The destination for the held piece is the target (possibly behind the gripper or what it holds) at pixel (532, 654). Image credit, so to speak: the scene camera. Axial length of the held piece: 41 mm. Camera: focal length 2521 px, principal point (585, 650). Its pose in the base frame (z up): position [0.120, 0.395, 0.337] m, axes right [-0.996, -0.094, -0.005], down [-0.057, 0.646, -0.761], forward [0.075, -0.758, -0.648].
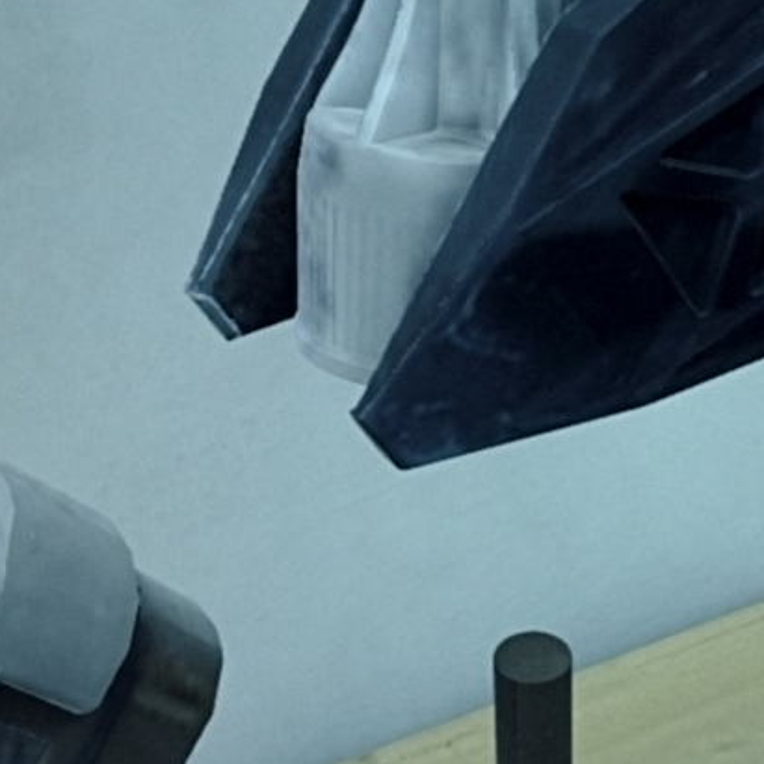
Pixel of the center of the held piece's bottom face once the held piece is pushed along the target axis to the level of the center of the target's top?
(491, 680)
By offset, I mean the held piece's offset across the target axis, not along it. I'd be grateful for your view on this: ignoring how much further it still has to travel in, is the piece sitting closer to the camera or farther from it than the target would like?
closer
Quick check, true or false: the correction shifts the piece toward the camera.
False
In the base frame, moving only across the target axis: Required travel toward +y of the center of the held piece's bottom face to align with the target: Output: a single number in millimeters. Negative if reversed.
-4
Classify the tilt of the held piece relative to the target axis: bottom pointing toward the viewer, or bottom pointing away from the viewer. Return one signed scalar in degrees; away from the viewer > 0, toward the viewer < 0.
-16.0
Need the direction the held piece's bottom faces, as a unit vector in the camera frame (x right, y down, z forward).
[-0.04, 0.91, 0.41]
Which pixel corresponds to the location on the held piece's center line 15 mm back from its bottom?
(483, 148)
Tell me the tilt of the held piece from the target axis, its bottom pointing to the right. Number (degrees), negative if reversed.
-3.6
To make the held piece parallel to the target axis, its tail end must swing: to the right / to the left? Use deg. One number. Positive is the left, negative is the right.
3.6
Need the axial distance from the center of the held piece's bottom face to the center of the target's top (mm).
34 mm
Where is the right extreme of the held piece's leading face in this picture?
(660, 348)
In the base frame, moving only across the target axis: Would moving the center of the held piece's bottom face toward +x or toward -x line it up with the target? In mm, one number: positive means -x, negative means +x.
3
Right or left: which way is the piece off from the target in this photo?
It's off to the left.
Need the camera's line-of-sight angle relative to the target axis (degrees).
49.5 deg
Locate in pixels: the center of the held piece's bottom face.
(478, 342)
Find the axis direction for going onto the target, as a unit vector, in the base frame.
[0.00, 0.00, -1.00]
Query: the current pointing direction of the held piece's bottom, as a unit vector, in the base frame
[0.02, 0.28, -0.96]
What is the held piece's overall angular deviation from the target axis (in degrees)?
16.3 deg
